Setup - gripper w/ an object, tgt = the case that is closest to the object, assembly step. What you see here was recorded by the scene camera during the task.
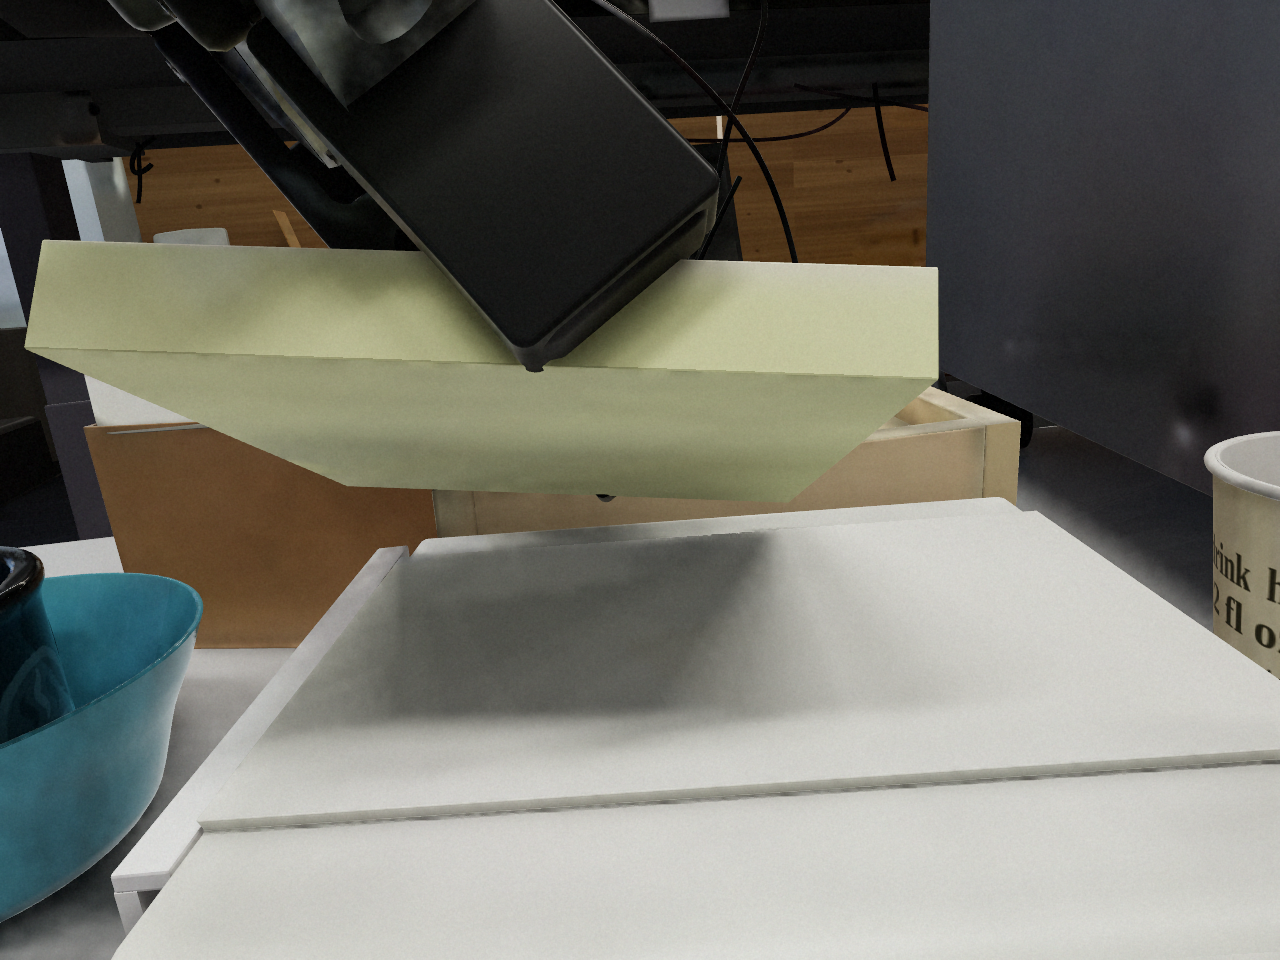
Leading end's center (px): (536, 452)
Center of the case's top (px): (714, 612)
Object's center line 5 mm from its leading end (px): (539, 414)
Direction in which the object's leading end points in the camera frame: [-0.04, 0.99, -0.16]
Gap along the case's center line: 26.0 mm
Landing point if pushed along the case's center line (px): (557, 637)
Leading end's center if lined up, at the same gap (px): (705, 432)
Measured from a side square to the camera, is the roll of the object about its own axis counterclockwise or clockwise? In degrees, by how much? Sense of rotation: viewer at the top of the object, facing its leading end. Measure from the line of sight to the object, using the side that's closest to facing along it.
Clockwise, 8 degrees
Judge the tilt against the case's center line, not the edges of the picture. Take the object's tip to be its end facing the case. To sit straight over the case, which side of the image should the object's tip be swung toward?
Right
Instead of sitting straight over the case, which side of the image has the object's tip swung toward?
Left
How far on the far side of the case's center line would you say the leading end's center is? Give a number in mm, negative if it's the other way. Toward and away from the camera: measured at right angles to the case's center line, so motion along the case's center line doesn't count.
-3.6
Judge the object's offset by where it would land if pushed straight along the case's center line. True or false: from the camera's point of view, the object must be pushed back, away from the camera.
True
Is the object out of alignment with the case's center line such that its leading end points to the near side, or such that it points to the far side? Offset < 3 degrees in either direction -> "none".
Near side
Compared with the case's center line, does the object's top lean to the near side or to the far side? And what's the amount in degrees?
Far side, 25 degrees
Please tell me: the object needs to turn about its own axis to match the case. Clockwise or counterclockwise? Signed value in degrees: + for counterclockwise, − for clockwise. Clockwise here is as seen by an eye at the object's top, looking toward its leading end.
0
